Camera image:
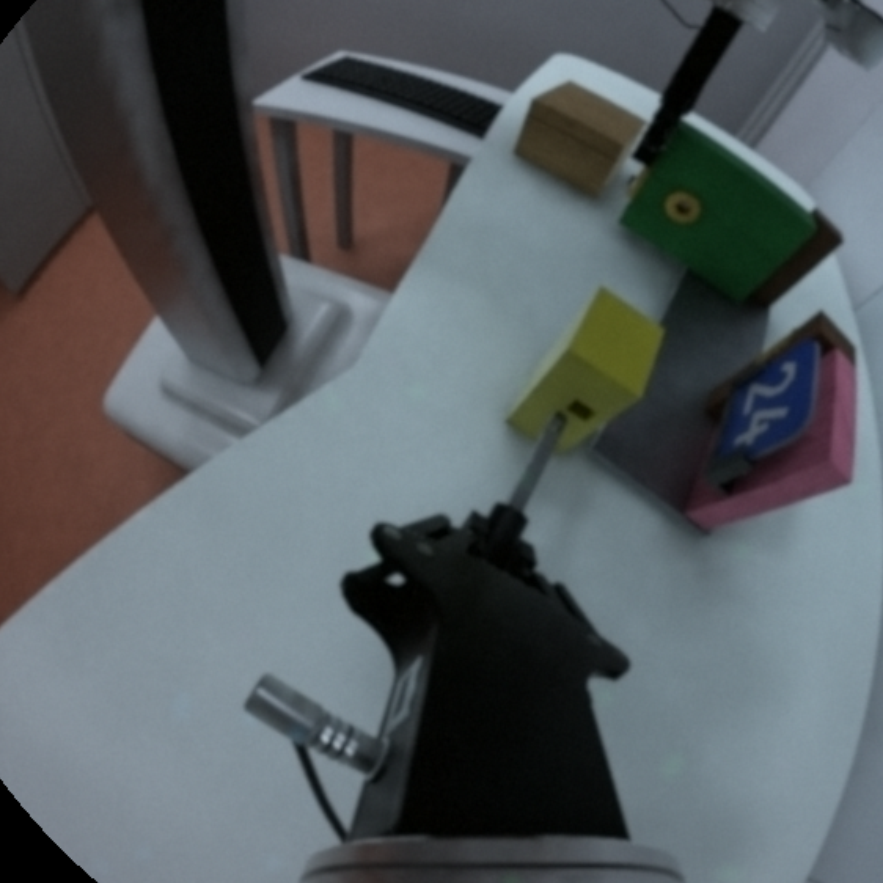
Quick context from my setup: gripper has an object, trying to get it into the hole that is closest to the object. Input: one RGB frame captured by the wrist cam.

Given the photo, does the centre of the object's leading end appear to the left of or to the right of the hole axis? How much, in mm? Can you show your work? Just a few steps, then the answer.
Leading end at [560, 414], hole at [581, 411]
Gap along the axis ≈ 7.3 mm
Pushed straight in, it lands at [566, 403]
Its miss has a component of 16.8 px left
Scale that way ≈ 1.95 px/mm
Offset = 16.8 / 1.95 = 8.6 mm
=> 8.6 mm left

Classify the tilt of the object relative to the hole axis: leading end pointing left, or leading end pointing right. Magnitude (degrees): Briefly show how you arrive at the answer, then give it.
Leading end at [560, 414]
50 mm back along its center line: [518, 498]
If it were straight, that would be at [517, 499]
The difference has a component of 0.7 px right
At about 2.21 px/mm, that's 0.7 / 2.21 = 0.3 mm
Its tail end leans asin(0.3 / 50) = 0° that way
=> 0 degrees

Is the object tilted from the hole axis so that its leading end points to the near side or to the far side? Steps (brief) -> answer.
If it were straight, the object would be seen about 59° from end-on
It's seen about 58° from end-on
Its tail end leans 59 - 58 = 1° to the near side, so its leading end points to the far side
=> far side

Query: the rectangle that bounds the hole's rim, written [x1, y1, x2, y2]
[565, 398, 598, 422]

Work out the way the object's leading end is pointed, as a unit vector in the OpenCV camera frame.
[0.45, -0.75, 0.48]

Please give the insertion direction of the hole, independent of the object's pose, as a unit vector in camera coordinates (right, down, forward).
[0.46, -0.76, 0.45]

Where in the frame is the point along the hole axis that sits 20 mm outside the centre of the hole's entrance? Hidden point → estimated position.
[566, 442]

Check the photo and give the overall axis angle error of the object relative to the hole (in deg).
2
